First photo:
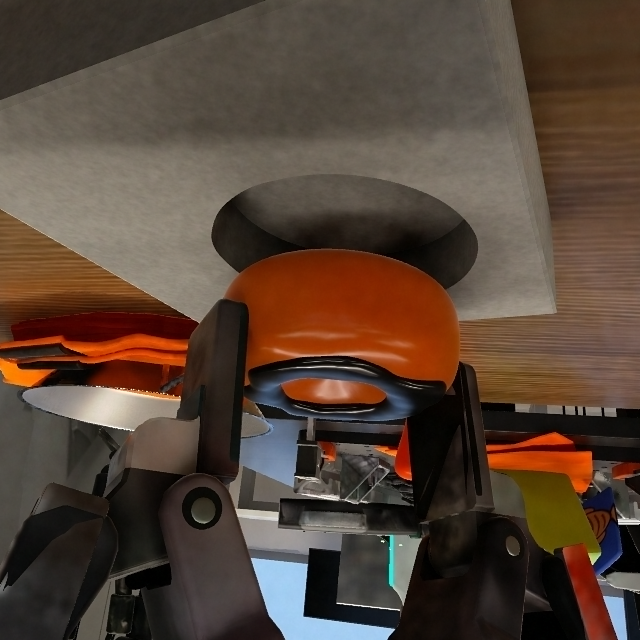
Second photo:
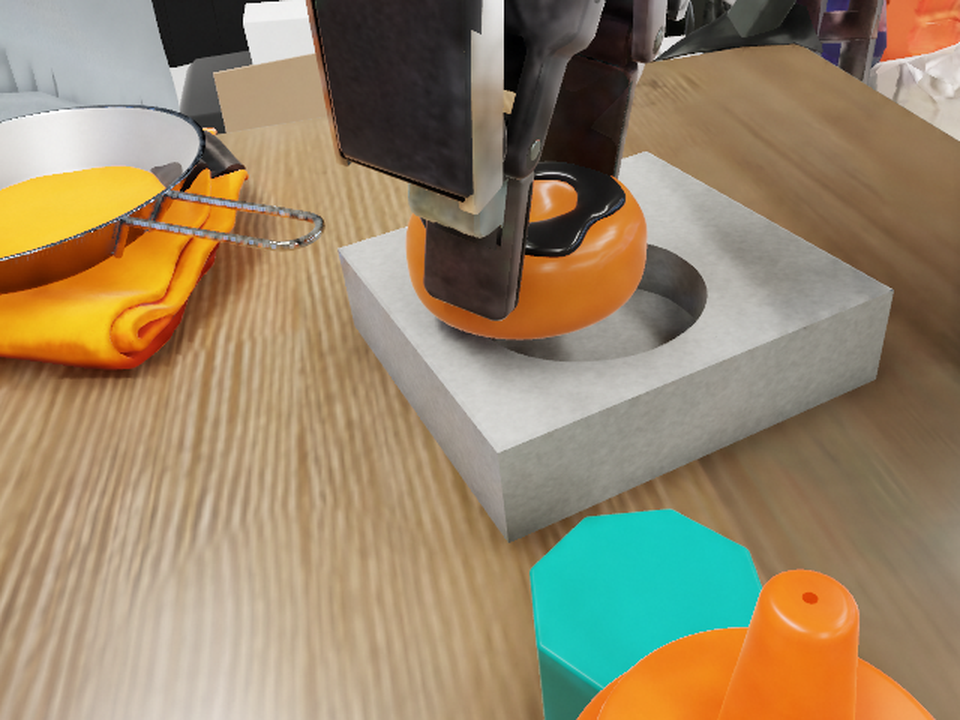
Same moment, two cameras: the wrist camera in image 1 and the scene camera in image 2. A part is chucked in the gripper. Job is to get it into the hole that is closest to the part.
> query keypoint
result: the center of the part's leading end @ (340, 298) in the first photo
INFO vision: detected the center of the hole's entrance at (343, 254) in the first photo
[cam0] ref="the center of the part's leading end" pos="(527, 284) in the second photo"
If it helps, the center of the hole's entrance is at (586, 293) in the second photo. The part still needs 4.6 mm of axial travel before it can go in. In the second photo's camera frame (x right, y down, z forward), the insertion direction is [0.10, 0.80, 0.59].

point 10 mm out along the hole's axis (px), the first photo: (340, 293)
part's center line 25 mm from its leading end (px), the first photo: (333, 392)
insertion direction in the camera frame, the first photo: [0.09, -0.93, 0.35]
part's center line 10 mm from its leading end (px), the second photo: (526, 252)
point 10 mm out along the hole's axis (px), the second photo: (585, 261)
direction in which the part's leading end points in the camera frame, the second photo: [0.07, 0.80, 0.60]
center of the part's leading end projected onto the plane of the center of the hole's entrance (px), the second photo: (528, 299)
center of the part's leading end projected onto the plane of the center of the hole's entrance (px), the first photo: (341, 282)
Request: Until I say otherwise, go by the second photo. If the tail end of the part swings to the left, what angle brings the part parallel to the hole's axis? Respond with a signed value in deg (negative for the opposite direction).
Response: 2
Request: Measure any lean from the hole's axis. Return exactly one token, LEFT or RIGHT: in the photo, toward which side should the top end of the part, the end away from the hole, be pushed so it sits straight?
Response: LEFT
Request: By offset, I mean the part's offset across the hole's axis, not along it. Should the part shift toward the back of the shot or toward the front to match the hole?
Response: Toward the back
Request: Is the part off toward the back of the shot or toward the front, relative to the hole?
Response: Toward the front
